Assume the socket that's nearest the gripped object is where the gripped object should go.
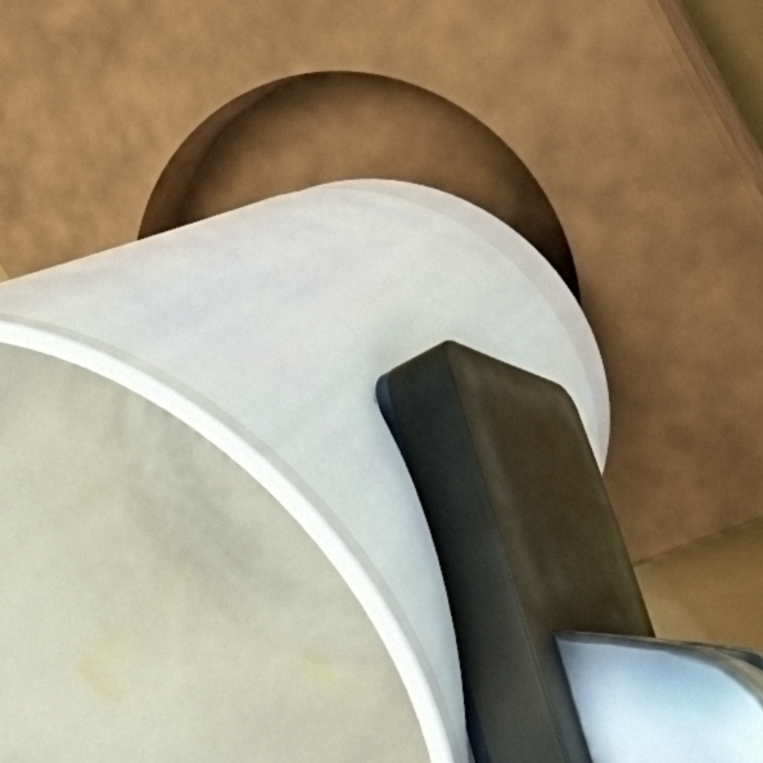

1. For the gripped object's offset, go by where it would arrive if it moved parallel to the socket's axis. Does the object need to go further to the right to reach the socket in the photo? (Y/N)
N
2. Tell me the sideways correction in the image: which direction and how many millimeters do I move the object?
Left, 8.0 mm
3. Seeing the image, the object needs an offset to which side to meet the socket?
The left
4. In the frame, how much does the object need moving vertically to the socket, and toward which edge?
10.4 mm, toward the top edge
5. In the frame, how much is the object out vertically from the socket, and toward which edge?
10.4 mm, toward the bottom edge
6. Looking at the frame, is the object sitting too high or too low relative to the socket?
Too low
